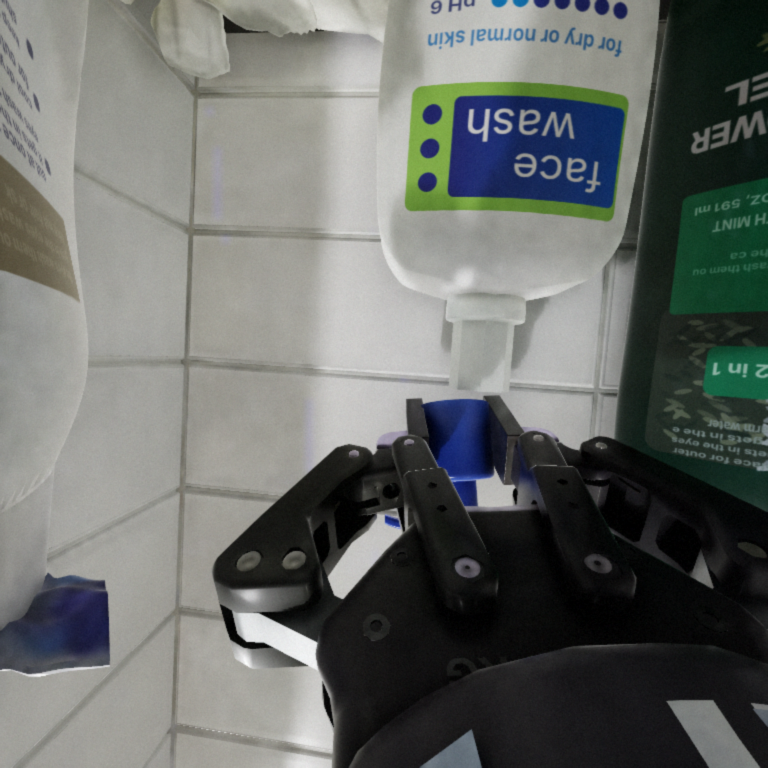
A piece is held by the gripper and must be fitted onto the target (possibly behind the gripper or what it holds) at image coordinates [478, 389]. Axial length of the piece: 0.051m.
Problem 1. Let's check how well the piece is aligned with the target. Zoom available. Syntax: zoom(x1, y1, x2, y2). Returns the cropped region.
zoom(380, 350, 550, 520)
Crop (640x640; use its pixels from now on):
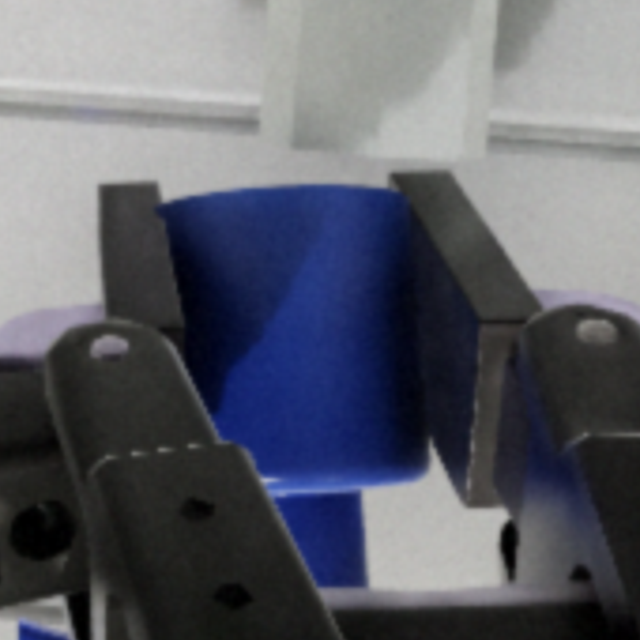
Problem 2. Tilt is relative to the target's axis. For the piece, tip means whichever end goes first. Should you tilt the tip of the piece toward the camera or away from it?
toward
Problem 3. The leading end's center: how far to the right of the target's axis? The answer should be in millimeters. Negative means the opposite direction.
-10.0
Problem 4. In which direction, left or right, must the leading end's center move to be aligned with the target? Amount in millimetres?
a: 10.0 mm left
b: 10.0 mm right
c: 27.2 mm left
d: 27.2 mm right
b
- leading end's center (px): x=275, y=206
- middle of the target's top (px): x=370, y=149
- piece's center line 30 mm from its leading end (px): x=295, y=473
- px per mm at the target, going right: 9.0
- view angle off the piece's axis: 81.7°
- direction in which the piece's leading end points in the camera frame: [-0.03, -0.98, 0.21]
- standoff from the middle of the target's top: 7.3 mm
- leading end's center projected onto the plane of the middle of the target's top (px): x=280, y=143
